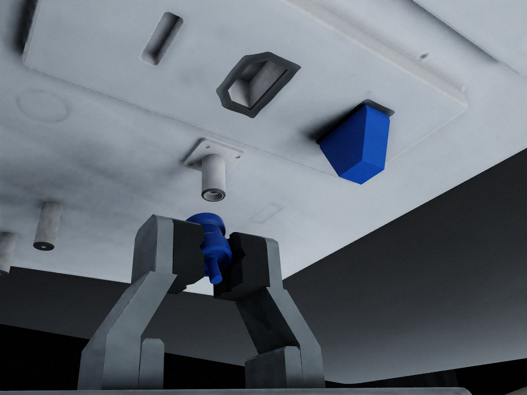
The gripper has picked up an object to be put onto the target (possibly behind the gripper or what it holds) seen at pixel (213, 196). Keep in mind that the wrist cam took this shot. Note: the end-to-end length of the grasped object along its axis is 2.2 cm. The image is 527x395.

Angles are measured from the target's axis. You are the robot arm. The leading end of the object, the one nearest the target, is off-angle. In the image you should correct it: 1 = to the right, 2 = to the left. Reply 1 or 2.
1
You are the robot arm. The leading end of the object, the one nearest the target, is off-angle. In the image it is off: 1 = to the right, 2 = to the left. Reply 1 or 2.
2
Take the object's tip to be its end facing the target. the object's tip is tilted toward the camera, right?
no
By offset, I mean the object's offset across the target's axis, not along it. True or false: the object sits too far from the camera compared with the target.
False
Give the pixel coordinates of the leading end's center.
(201, 228)
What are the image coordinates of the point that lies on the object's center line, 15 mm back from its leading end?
(211, 262)
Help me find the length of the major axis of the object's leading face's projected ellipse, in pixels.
45
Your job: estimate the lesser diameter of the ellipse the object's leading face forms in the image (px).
32
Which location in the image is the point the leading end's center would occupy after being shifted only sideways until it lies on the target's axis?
(213, 232)
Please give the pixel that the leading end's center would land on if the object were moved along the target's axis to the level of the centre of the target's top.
(202, 191)
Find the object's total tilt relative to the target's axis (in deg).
22
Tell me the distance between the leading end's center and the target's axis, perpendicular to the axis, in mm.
5
